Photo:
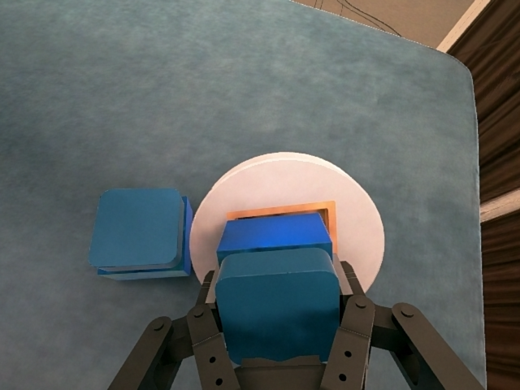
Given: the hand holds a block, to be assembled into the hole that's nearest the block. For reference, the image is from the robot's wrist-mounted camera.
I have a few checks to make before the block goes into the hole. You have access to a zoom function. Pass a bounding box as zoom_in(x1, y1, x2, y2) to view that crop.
zoom_in(180, 150, 400, 370)
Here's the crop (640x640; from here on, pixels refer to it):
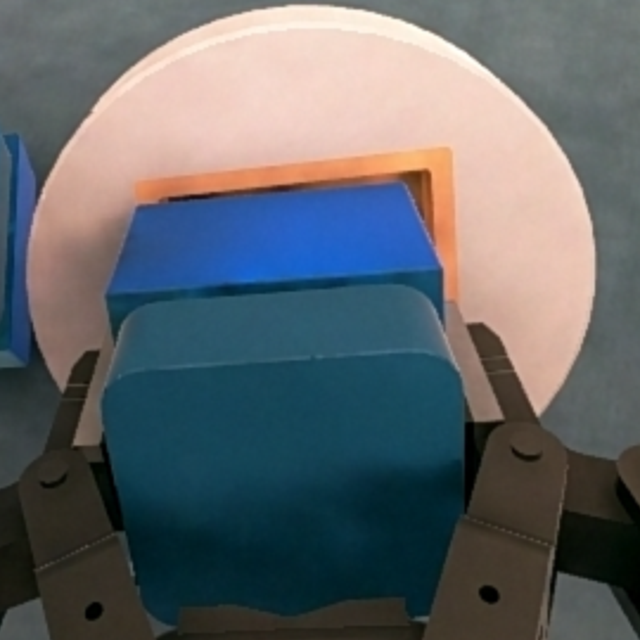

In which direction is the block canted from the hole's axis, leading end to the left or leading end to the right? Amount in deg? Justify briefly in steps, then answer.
Leading end at [280, 309]
50 mm back along its center line: [288, 468]
If it were straight, that would be at [286, 465]
The difference has a component of 1.0 px to the right
At about 5.59 px/mm, that's 1.0 / 5.59 = 0.2 mm
Its tail end leans asin(0.2 / 50) = 0° that way
So: 0 deg

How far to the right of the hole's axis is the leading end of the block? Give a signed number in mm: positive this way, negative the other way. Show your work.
Leading end at [280, 309], hole at [306, 302]
Gap along the axis ≈ 1.8 mm
Pushed straight in, it lands at [280, 305]
Its miss has a component of 25.9 px to the left
Scale that way ≈ 4.1 px/mm
Offset = 25.9 / 4.1 = 6.3 mm
So: -6.3

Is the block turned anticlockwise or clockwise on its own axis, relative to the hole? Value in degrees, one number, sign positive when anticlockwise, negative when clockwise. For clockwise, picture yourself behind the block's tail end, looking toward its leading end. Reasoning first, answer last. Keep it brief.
Across its leading end, its midline runs from [153, 318] to [410, 299]
Matched to the hole, that would run from [154, 321] to [410, 296]
So it's rolled about 1° clockwise
So: -1

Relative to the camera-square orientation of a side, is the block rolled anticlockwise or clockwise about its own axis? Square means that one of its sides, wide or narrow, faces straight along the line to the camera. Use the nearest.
anticlockwise

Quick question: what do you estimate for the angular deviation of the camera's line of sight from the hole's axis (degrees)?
32

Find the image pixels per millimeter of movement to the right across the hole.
4.1

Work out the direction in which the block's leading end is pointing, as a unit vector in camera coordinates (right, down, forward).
[0.03, -0.35, 0.94]
